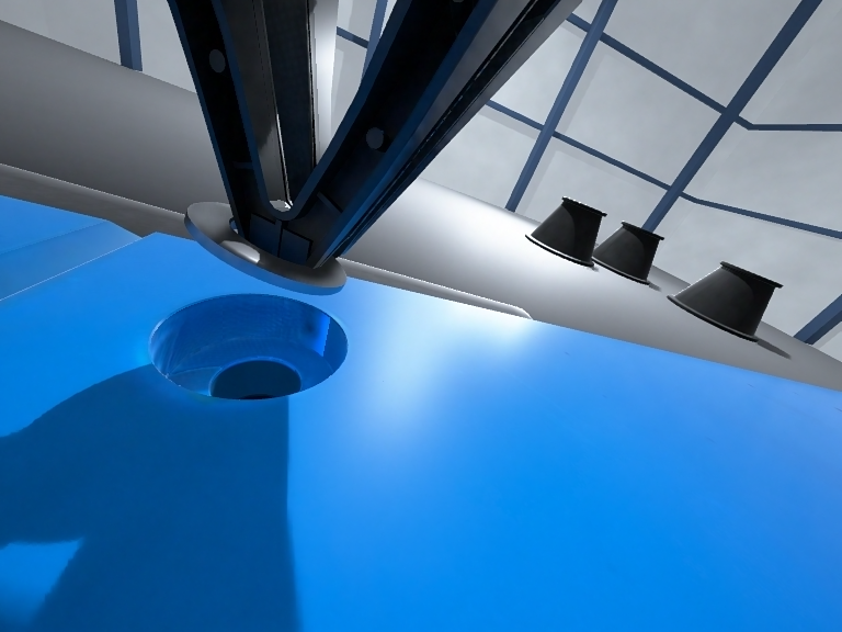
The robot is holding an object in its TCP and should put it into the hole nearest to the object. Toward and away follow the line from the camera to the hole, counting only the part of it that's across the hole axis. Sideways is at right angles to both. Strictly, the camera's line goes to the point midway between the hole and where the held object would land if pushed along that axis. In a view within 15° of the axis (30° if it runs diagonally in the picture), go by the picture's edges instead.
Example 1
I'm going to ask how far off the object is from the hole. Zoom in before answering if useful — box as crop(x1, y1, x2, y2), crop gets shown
crop(50, 170, 450, 570)
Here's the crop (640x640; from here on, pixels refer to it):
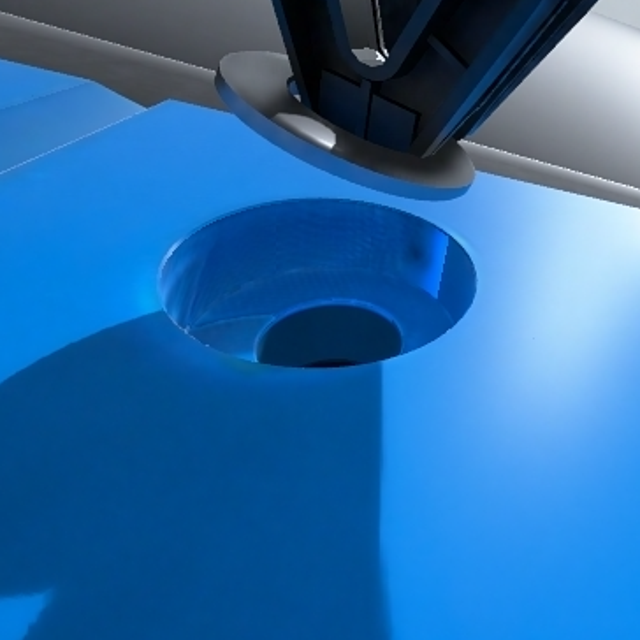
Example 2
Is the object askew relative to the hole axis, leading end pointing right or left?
left
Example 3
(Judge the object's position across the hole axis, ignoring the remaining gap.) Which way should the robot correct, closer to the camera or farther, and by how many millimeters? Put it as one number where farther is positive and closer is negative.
+1.7 mm
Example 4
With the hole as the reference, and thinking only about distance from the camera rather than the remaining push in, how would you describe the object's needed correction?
Further from the camera
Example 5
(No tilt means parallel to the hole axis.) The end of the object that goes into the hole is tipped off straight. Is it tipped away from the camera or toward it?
toward
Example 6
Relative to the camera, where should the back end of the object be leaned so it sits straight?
Toward the camera
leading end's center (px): (359, 134)
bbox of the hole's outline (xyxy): [159, 198, 474, 366]
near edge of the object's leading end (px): (357, 186)
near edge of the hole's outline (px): (330, 366)
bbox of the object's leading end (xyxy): [214, 67, 468, 202]
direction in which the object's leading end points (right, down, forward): [-0.53, 0.80, 0.28]
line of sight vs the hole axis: 53.9°
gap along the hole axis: 21.8 mm
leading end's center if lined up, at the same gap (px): (349, 127)
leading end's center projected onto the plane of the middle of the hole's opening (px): (347, 272)
